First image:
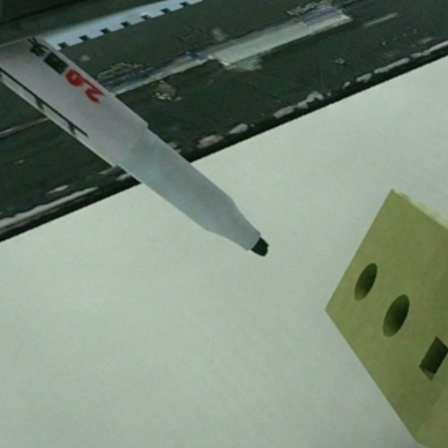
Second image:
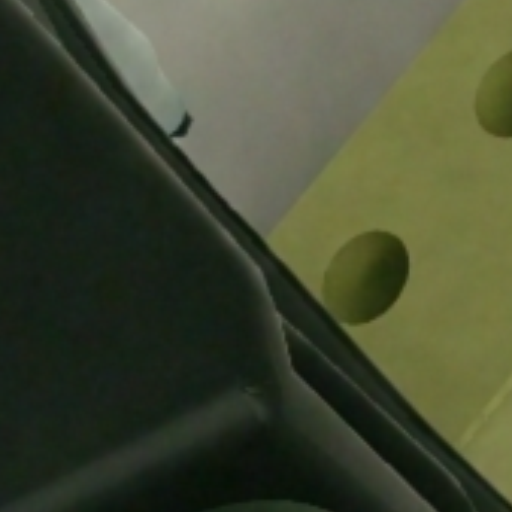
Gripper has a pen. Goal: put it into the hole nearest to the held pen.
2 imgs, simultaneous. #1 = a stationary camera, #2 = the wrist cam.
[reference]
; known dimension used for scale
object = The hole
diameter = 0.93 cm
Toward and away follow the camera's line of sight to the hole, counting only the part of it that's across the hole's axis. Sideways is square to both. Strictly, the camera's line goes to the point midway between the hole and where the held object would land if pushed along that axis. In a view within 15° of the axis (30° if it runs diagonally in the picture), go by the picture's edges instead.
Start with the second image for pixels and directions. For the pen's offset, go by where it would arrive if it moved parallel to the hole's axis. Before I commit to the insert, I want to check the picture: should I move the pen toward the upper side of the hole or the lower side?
Move it toward the lower side in the picture.
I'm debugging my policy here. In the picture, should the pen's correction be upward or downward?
Downward
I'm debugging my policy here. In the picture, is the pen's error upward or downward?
Upward
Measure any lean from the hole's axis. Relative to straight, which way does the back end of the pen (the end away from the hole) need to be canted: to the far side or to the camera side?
Far side
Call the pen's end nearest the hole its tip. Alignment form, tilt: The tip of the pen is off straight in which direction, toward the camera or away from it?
The tip is off straight by 12° away from the camera.
